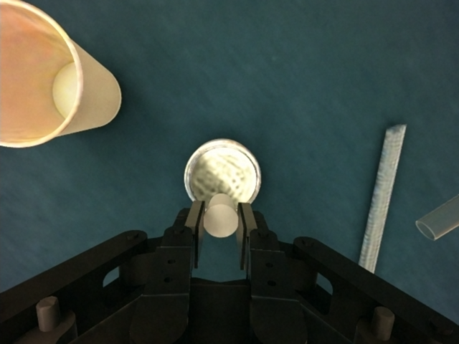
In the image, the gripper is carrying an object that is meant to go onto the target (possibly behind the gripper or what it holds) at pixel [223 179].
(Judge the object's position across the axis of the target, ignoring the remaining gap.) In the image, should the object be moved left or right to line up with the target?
Right
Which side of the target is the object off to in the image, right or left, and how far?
Left, 1.7 mm
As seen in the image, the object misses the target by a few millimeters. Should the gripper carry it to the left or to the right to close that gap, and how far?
To the right, 1.7 mm
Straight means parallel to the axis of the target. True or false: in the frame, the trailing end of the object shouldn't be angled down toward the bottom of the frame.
True
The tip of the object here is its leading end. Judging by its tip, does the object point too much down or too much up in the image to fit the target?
up
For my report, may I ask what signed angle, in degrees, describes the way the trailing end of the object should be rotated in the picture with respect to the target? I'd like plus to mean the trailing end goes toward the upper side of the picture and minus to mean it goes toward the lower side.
+7°
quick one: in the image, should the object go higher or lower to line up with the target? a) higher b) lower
a
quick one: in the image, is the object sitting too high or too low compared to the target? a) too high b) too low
b
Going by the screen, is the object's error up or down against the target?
The error is down on the screen.
